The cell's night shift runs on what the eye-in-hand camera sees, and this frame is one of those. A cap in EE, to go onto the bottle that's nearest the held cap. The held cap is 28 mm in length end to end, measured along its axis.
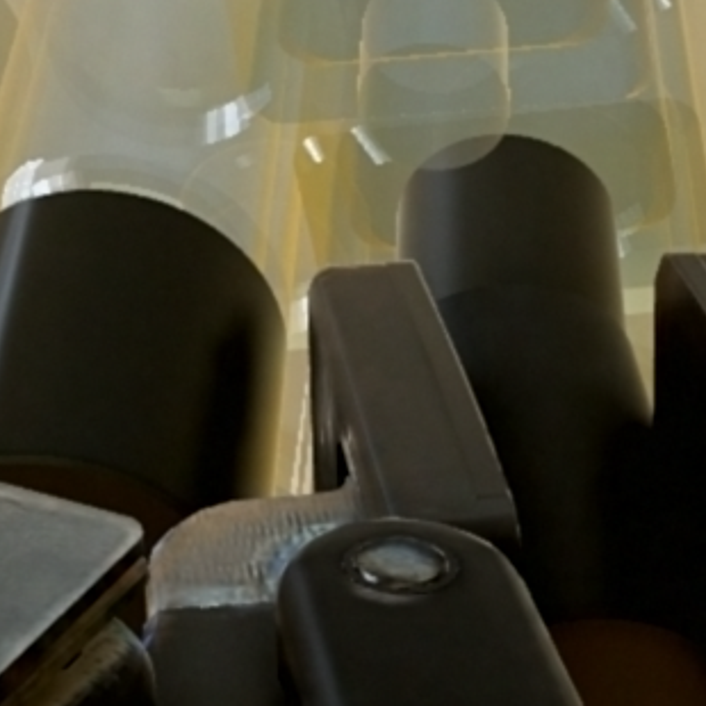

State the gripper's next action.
Tilt the cap's rear end 10 degrees left and 7 degrees closer to the camera, pivoting on its leading end. Move the cap 5 mm left. Then slide it straight on.
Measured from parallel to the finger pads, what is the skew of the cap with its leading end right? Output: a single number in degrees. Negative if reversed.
0
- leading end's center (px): [499, 385]
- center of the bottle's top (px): [433, 106]
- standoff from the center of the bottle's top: 33 mm
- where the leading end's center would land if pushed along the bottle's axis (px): [494, 116]
